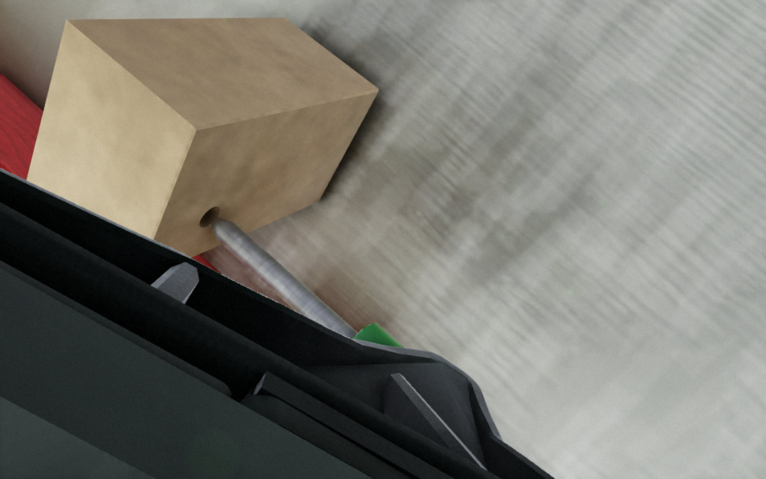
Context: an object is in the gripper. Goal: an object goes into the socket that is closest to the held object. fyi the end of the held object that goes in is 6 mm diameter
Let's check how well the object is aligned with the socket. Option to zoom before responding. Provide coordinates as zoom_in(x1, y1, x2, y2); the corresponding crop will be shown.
zoom_in(160, 180, 310, 330)
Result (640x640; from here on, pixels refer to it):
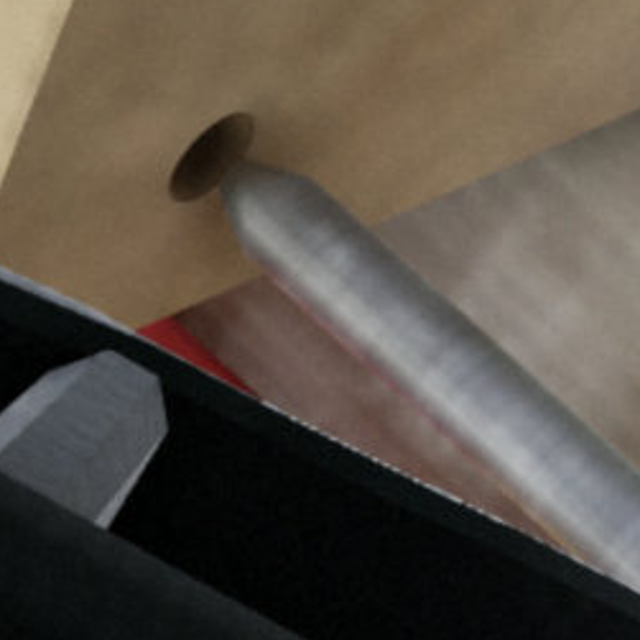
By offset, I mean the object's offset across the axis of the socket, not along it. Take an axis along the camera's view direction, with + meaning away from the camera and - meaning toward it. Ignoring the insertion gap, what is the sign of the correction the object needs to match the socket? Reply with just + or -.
-
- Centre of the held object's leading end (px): (235, 176)
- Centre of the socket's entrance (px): (212, 157)
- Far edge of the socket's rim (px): (230, 173)
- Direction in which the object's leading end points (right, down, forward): [-0.74, -0.61, 0.28]
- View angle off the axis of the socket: 66°
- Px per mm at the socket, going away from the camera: 7.2
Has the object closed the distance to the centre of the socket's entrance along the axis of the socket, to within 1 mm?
Yes
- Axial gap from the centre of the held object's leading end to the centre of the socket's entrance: 0.4 mm
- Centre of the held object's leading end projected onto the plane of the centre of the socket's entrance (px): (230, 172)
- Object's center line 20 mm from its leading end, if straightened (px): (478, 389)
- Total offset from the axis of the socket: 3.3 mm
